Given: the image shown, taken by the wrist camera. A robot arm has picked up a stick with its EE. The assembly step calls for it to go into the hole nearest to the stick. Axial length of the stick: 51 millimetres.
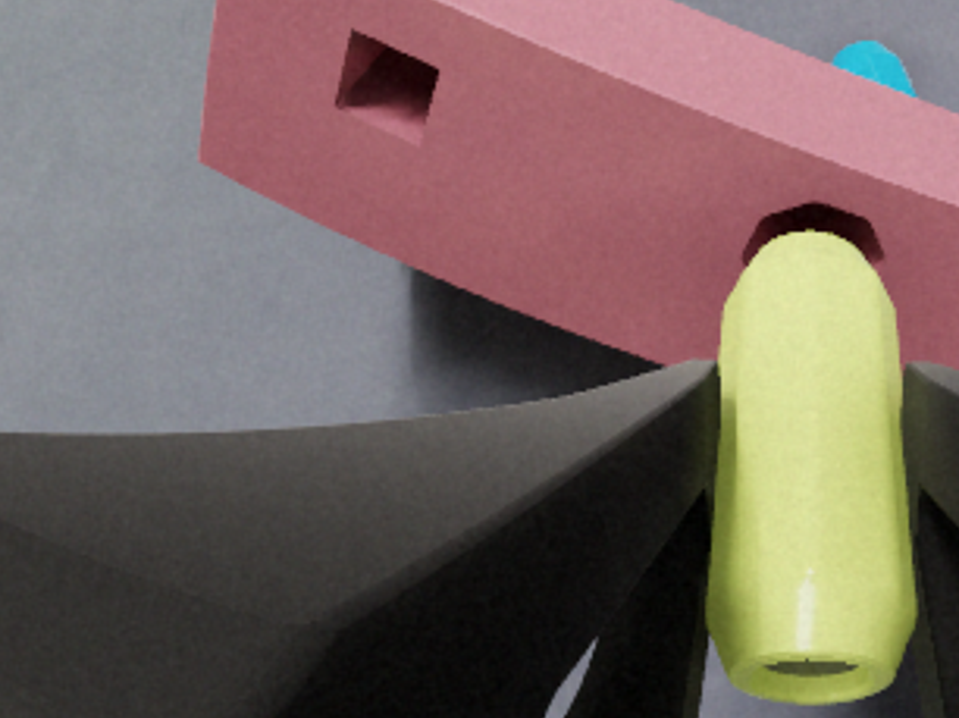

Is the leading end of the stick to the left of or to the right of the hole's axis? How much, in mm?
1 mm left
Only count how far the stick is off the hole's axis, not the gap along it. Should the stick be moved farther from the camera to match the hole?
Yes
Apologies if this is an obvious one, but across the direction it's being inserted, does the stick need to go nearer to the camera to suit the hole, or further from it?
further
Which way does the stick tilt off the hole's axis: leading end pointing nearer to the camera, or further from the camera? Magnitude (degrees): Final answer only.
5 degrees nearer
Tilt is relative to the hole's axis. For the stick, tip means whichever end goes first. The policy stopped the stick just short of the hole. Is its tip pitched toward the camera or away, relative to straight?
Its tip is pitched toward the camera.
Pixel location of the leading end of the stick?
(809, 271)
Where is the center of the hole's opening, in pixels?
(813, 259)
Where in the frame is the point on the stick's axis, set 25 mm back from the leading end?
(809, 441)
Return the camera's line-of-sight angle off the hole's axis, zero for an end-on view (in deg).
39
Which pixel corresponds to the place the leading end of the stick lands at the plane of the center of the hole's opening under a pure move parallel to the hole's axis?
(809, 195)
